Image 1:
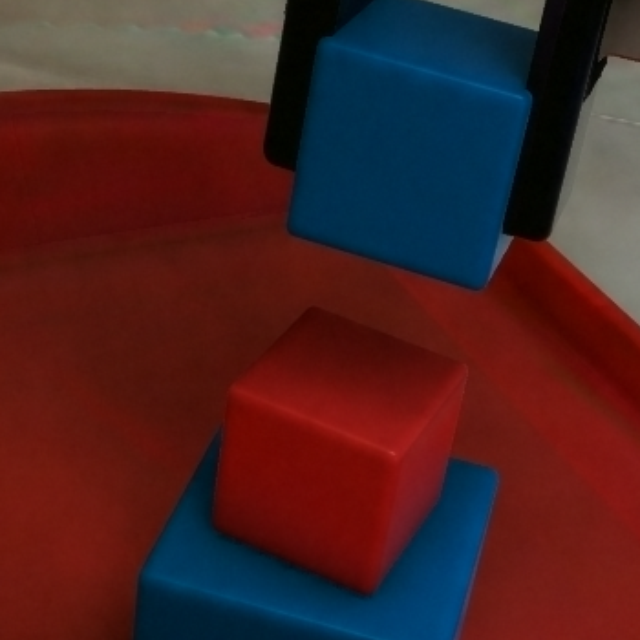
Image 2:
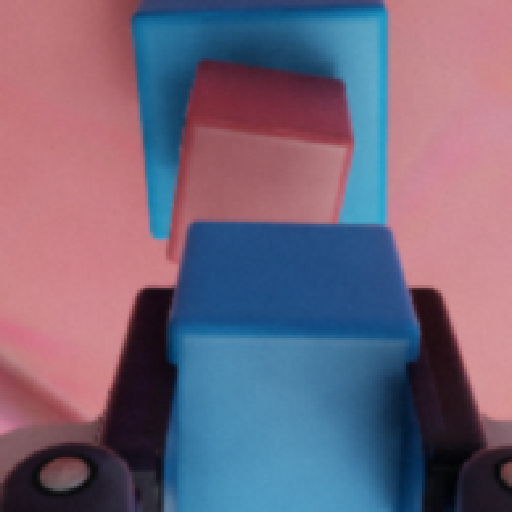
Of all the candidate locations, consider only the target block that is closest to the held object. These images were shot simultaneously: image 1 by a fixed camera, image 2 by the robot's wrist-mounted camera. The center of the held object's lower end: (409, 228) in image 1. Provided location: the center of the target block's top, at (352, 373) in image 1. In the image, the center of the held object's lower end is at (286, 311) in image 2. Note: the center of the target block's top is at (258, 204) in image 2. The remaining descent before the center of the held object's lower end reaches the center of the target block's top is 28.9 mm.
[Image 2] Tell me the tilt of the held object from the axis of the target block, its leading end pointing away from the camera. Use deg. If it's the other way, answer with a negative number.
5
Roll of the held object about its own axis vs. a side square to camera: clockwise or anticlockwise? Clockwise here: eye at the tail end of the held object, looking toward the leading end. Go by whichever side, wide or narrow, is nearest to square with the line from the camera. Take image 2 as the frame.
Clockwise
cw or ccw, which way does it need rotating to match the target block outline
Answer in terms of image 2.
cw
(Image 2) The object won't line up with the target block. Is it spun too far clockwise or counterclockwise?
It's spun 7° too far counterclockwise.
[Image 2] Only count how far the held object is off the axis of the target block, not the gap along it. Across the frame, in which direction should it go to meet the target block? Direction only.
left
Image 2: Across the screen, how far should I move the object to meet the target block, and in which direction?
5 mm to the left
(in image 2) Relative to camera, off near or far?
Far
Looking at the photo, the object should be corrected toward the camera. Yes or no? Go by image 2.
Yes
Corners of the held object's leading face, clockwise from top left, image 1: (344, 166), (526, 220), (482, 297), (281, 236)
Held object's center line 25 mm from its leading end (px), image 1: (443, 66)
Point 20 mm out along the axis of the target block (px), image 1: (371, 265)
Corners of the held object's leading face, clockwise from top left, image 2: (187, 216), (393, 221), (380, 400), (185, 397)
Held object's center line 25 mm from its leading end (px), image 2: (289, 415)
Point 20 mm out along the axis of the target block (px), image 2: (255, 268)
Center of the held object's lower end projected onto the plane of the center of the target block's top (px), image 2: (286, 212)
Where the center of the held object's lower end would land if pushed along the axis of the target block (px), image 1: (379, 387)
